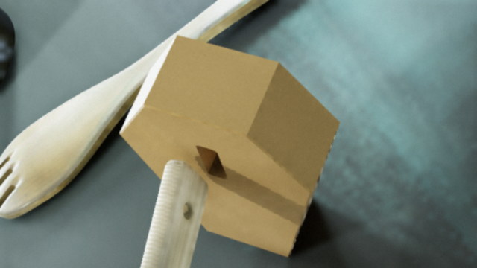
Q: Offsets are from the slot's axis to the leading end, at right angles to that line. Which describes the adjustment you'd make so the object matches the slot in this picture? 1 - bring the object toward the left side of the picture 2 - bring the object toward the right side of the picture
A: 2
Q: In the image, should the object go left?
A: No
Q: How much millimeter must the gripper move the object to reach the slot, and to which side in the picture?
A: 6.6 mm to the right
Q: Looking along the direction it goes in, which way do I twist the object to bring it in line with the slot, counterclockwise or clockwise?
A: Twist it 13° clockwise.
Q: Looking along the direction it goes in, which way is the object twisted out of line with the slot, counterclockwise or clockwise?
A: It's twisted 13° counterclockwise out of line.
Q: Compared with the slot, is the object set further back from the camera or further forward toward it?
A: Further back
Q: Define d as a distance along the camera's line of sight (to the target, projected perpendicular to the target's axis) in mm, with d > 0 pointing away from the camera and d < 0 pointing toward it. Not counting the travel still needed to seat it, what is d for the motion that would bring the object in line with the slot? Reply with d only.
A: -6.4
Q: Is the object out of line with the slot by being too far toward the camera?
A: No
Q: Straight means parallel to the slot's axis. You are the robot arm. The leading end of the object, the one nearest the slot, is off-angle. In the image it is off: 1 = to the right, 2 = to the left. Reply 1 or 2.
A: 2
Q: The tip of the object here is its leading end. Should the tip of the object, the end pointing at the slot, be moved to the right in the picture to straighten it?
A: Yes
